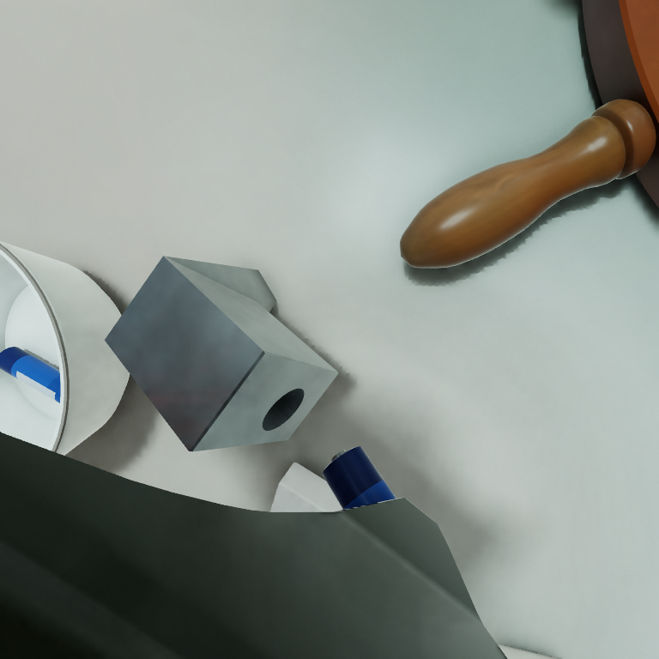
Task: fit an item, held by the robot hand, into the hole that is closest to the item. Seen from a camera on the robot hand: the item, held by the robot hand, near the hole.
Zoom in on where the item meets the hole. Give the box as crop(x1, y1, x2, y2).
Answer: crop(230, 310, 420, 500)
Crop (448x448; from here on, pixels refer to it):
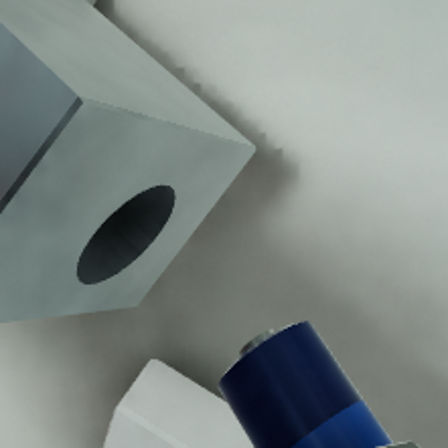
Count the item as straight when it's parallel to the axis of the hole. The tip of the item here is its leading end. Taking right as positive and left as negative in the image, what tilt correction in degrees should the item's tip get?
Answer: -12°
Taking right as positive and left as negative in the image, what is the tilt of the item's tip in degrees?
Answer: 12°
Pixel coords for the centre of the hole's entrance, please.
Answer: [127, 235]
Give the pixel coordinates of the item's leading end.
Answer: [256, 341]
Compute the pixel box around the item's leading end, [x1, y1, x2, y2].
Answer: [217, 313, 294, 370]
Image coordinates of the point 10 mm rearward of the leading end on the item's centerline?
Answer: [301, 411]
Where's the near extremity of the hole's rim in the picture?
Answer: [108, 216]
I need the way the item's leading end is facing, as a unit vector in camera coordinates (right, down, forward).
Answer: [-0.54, -0.70, 0.47]
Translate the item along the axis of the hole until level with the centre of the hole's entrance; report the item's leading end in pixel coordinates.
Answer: [138, 224]
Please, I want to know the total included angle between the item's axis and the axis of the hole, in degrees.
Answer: 12°
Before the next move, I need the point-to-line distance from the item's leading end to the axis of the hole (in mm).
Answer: 2.1 mm
